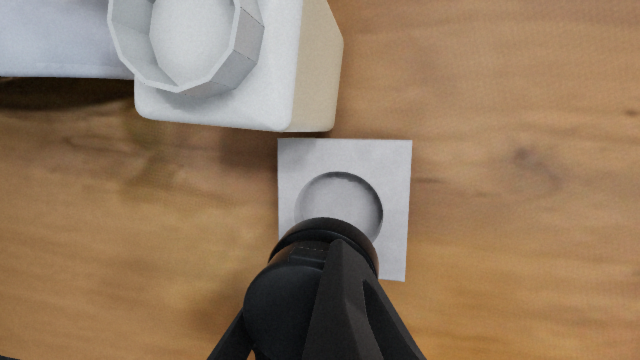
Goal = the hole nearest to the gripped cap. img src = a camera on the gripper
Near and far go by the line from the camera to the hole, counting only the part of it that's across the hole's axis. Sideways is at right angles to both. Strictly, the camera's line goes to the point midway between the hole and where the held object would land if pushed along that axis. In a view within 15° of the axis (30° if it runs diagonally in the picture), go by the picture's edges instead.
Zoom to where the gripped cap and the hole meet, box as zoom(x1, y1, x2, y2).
zoom(220, 140, 440, 360)
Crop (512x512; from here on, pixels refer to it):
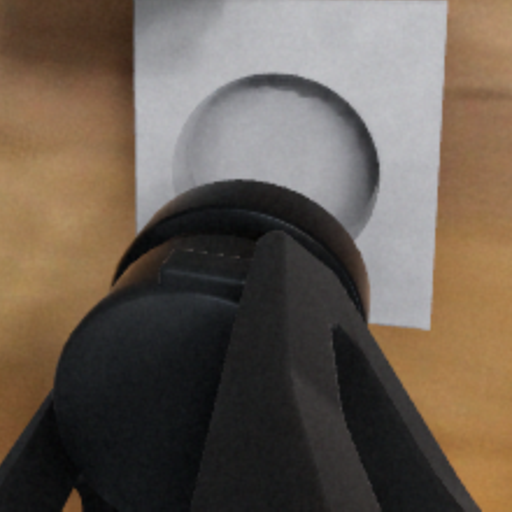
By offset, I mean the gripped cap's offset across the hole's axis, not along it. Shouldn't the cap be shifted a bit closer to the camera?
Yes
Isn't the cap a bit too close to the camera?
No
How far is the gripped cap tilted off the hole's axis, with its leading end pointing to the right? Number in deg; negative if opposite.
-4
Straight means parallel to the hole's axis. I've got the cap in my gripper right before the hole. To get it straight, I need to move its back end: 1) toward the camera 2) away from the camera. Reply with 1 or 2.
1
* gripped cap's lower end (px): [246, 290]
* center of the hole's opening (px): [272, 175]
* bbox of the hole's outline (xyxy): [172, 73, 380, 273]
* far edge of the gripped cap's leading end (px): [199, 379]
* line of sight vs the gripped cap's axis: 32 degrees
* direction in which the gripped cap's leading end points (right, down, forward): [0.19, -0.26, 0.95]
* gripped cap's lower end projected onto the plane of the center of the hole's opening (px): [271, 234]
